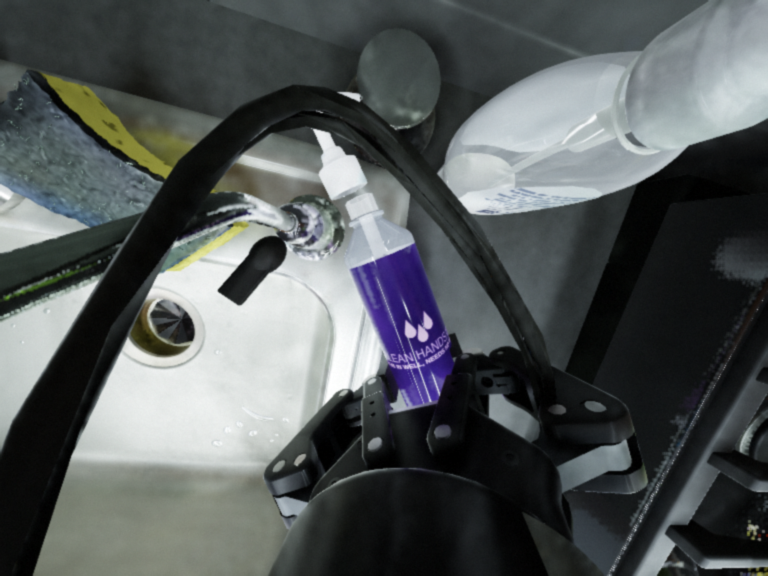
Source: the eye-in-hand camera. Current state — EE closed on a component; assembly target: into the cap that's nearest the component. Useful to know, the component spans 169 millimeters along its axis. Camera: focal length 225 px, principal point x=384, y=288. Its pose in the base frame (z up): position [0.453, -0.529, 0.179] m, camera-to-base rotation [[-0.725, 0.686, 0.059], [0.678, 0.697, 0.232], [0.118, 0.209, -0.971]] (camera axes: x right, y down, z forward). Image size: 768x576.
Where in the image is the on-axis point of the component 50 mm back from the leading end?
x=387, y=272
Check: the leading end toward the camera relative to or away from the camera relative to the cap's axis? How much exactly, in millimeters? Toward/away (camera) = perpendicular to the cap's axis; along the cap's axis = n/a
Hard to tell from this view: somewhere between 0.0 mm and 18.0 mm away. I'd look again from closer, or from another side.
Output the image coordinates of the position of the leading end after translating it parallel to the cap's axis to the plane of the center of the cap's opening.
x=354, y=190
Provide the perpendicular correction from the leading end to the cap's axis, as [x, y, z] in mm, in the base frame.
[3.6, -0.9, 5.3]
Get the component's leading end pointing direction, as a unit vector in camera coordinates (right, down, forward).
[-0.37, -0.91, -0.19]
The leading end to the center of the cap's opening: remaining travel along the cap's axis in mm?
5.8 mm
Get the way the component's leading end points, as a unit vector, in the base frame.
[-0.37, -0.93, -0.05]
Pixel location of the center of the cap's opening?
x=349, y=191
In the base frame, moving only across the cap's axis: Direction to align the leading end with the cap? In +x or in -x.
+x
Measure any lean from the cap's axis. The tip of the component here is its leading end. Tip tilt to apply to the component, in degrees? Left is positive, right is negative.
+3.2°
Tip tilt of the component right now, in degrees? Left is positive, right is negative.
-3.2°
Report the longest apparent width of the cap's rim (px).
33 px
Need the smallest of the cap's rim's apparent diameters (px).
5 px
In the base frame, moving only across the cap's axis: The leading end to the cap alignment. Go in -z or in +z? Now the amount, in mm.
Can't tell exactly from this view: somewhere between 5.0 mm -z and 12.0 mm +z. I'd look again from closer, or from another side.
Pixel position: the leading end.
x=358, y=199
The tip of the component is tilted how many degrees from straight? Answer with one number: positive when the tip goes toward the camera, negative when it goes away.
-6.1°
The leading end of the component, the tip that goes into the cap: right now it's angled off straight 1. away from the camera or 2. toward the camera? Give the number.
1
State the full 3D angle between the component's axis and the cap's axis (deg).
6.9°
